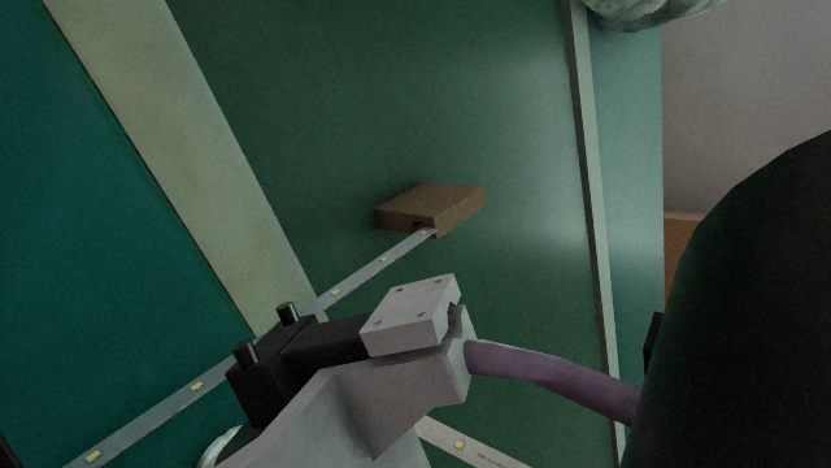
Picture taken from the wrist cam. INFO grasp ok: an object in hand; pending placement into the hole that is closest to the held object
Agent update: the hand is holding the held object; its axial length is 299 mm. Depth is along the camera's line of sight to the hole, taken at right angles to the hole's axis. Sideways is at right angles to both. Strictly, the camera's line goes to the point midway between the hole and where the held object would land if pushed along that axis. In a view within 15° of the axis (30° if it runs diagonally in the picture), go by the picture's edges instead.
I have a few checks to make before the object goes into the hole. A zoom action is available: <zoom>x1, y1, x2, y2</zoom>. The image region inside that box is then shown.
<zoom>370, 160, 500, 290</zoom>
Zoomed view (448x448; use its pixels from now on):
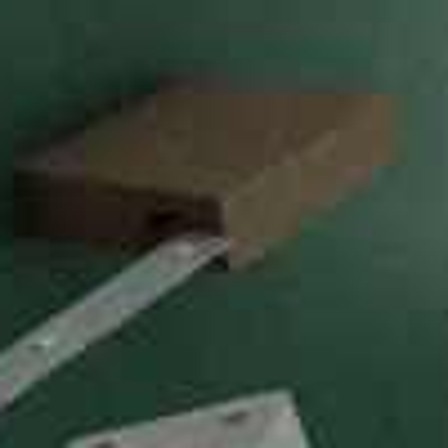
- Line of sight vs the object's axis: 45.0°
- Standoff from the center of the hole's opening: 0.2 mm
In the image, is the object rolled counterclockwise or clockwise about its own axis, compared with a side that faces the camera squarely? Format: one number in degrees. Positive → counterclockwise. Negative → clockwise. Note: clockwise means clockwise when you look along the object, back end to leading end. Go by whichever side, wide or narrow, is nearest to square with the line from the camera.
-31.7
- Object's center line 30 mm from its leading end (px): (88, 312)
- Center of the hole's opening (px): (173, 224)
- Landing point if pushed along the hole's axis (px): (208, 237)
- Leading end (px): (208, 238)
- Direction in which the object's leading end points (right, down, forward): [0.62, -0.38, 0.68]
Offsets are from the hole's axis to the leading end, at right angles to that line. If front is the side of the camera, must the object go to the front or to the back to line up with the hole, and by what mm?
To the back, 5.4 mm.
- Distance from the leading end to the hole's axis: 7.2 mm
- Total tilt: 0.6°
